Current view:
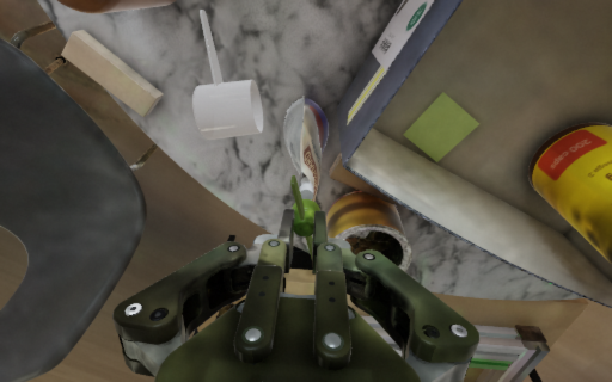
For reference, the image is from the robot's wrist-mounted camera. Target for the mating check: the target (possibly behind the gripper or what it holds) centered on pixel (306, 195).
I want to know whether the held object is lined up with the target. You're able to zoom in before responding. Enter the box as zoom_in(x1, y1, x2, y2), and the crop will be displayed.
zoom_in(230, 150, 350, 270)
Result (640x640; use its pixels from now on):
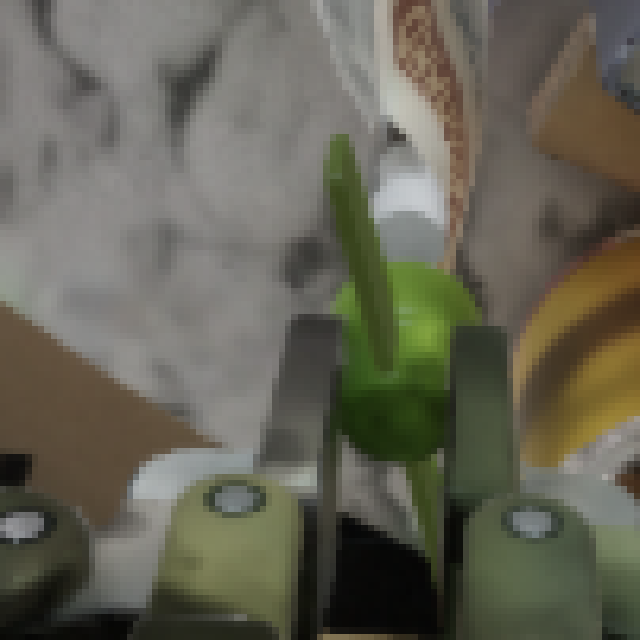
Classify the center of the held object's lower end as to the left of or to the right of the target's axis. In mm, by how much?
right, 0.5 mm
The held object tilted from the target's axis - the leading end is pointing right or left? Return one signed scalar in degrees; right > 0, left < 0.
0
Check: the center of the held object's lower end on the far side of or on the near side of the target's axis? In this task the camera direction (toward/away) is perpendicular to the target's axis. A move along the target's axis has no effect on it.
far side
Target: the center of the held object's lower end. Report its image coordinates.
[406, 310]
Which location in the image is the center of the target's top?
[406, 243]
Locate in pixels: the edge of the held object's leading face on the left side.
[335, 305]
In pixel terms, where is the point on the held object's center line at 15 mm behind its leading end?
[400, 393]
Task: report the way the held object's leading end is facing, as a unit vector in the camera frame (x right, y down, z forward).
[0.04, -0.58, 0.82]
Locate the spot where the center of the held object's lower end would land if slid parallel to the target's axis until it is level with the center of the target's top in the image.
[408, 274]
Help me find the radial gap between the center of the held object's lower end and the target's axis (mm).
4.6 mm
